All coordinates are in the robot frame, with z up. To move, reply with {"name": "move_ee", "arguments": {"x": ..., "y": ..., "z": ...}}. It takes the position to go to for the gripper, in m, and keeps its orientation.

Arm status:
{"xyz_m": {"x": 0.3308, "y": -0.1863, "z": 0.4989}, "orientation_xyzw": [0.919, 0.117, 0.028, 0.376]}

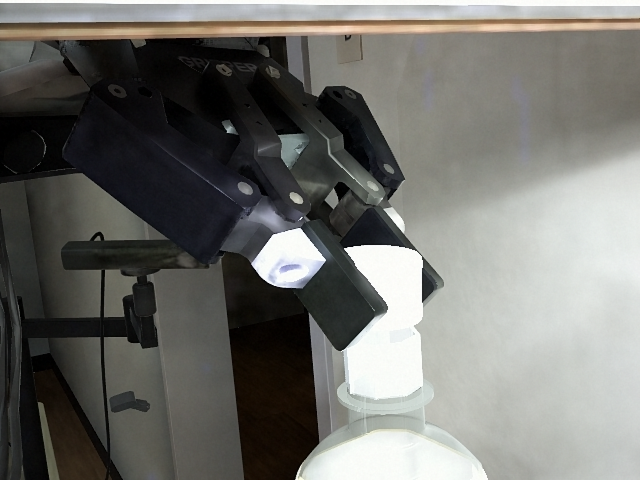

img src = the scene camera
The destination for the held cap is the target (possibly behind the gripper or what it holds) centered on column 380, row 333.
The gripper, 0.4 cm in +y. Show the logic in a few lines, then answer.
Now at {"x": 0.3308, "y": -0.1863, "z": 0.4989}
Move by {"x": 0.0000, "y": 0.0040, "z": 0.0000}
x: 0.3308 + 0.0000 = 0.3308
y: -0.1863 + 0.0040 = -0.1823
z: 0.4989 + 0.0000 = 0.4989
Answer: {"name": "move_ee", "arguments": {"x": 0.3308, "y": -0.1823, "z": 0.4989}}

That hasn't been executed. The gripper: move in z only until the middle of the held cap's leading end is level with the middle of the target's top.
{"name": "move_ee", "arguments": {"x": 0.3308, "y": -0.1863, "z": 0.4932}}
